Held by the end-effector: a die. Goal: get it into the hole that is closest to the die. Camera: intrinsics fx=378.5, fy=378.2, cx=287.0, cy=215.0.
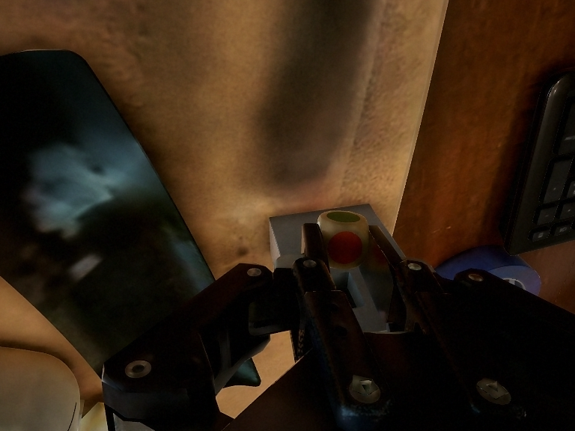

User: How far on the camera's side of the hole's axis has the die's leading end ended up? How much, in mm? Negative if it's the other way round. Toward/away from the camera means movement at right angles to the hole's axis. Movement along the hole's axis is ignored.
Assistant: +5.1
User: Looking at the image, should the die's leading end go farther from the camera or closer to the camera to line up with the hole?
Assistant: farther
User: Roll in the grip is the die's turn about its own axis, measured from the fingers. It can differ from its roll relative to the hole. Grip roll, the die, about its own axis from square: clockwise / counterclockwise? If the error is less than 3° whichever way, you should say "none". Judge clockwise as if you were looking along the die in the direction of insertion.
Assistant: none
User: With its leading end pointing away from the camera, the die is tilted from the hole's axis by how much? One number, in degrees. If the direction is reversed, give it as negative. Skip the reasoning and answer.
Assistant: -19
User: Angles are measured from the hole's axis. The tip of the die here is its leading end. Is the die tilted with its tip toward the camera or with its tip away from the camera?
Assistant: It's tilted 19° with its tip toward the camera.
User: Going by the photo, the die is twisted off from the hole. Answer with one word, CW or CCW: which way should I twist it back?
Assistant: CCW
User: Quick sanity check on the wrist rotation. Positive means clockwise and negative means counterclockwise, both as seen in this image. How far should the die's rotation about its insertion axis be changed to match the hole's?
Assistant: -11°
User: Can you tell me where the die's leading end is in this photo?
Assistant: (338, 260)
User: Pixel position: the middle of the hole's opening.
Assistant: (335, 291)
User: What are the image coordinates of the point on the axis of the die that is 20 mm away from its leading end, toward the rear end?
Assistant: (342, 218)
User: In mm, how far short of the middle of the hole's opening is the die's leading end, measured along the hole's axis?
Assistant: 27.0 mm
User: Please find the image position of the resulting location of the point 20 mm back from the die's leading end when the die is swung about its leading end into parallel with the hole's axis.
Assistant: (342, 225)
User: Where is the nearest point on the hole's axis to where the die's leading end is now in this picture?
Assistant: (339, 252)
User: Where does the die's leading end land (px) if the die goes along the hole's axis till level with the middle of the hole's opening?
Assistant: (335, 299)
